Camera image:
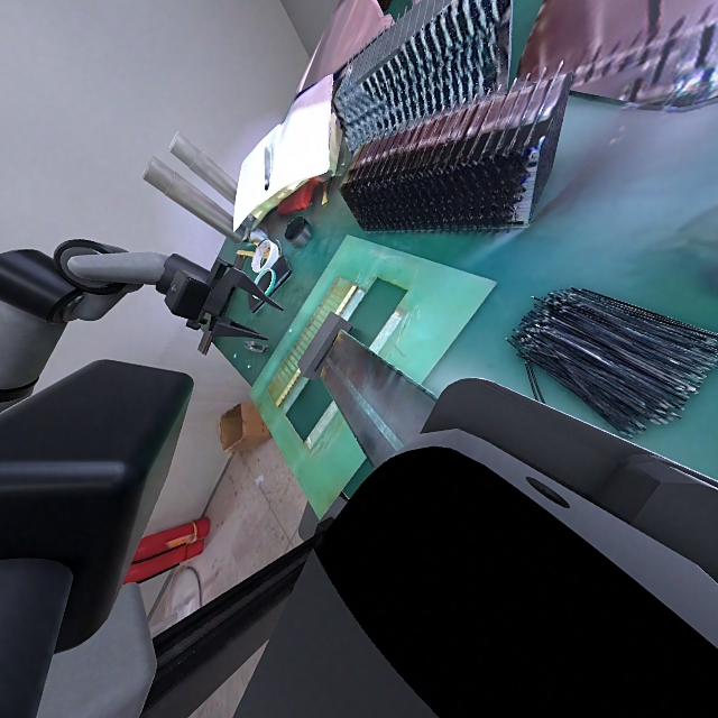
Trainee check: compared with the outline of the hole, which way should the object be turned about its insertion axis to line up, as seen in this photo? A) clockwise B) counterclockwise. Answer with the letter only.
A
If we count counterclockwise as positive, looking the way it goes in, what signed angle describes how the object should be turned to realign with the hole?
-9.9°
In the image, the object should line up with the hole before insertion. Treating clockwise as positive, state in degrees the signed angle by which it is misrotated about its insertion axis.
-9.9°
